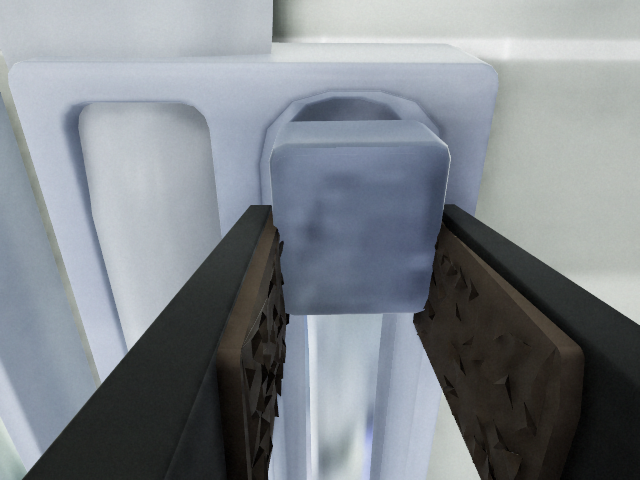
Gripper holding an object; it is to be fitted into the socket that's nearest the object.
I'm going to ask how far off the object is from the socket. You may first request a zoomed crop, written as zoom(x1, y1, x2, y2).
zoom(150, 20, 490, 360)
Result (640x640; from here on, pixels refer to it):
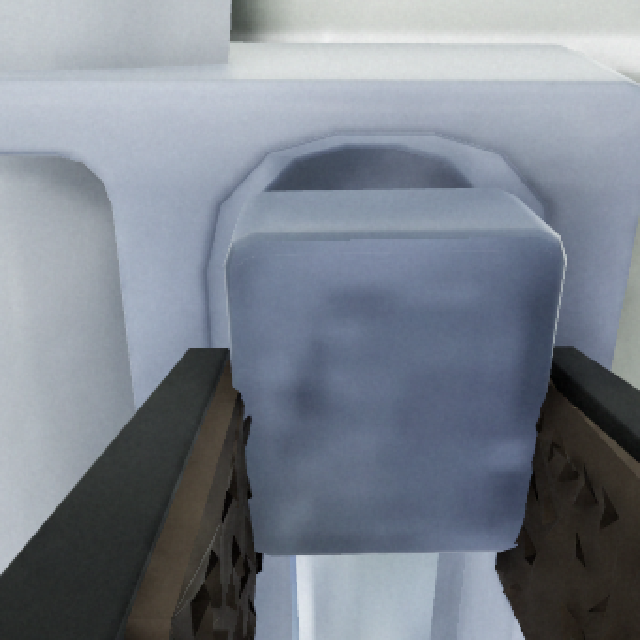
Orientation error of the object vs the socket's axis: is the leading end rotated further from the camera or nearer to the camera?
nearer
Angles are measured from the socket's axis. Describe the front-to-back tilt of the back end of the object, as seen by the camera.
Leaning away from the camera
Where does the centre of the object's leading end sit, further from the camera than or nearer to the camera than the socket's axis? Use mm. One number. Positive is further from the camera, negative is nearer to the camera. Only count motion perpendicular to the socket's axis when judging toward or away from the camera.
-2
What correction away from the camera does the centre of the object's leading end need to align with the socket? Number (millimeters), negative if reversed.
+2
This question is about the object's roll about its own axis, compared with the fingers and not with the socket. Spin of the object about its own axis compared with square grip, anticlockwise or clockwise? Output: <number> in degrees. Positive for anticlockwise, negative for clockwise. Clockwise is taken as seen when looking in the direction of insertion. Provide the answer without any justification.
+1
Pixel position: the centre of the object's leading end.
(375, 338)
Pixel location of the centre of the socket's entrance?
(378, 340)
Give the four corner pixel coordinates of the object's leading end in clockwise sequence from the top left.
(237, 189), (520, 184), (489, 462), (255, 466)
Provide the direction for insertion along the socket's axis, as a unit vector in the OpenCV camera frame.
[-0.01, -0.44, 0.90]
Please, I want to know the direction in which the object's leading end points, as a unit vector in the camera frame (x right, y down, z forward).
[-0.02, -0.48, 0.88]
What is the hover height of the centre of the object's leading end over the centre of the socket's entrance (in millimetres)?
3 mm
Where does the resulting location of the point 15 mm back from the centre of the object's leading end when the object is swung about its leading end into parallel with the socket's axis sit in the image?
(387, 397)
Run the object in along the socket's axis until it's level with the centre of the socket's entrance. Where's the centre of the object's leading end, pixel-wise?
(373, 327)
